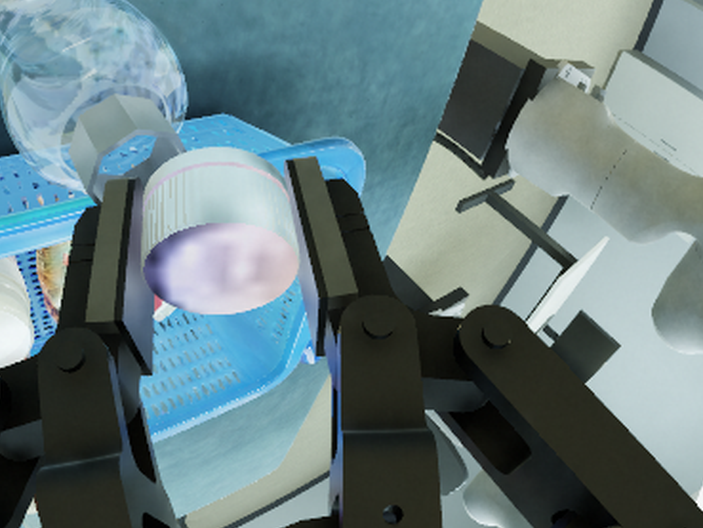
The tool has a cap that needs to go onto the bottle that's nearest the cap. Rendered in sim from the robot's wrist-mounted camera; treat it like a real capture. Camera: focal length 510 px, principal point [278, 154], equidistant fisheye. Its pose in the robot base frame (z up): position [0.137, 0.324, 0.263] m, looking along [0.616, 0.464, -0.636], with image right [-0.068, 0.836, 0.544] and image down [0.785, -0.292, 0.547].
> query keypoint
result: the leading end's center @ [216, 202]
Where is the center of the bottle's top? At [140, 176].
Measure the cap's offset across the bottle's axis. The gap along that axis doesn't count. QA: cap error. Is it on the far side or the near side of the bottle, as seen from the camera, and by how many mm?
Far side, 4 mm
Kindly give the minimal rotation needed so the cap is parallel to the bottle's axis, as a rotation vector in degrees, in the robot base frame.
[-25, -2, 0]
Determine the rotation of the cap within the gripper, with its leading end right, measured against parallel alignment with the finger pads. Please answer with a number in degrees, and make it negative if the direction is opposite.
0
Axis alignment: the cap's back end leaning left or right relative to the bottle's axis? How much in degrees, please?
24° left
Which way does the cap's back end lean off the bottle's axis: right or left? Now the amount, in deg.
24° left
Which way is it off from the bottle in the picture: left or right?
Right
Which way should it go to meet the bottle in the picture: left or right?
Left
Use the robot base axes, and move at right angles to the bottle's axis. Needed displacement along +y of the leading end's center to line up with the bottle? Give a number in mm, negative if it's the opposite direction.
-12
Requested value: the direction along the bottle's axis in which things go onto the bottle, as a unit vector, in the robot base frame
[0.00, 0.00, -1.00]
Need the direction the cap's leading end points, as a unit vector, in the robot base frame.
[-0.04, 0.43, -0.90]
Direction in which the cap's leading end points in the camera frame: [-0.13, -0.65, 0.75]
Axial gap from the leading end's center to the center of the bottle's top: 16 mm
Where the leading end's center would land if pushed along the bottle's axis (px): [185, 162]
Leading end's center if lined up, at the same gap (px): [167, 219]
